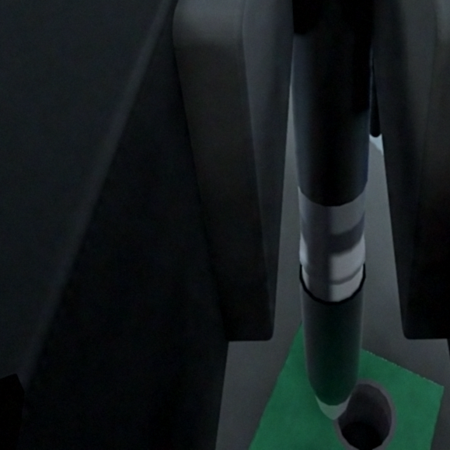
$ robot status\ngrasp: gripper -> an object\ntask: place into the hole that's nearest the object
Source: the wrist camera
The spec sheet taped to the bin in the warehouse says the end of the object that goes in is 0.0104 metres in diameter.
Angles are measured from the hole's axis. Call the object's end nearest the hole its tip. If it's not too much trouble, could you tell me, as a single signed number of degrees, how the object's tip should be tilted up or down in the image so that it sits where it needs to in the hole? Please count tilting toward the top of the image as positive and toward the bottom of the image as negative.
+7.5°
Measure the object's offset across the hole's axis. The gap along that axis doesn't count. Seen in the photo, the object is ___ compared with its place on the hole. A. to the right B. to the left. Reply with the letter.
B
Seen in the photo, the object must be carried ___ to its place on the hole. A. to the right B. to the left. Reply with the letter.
A
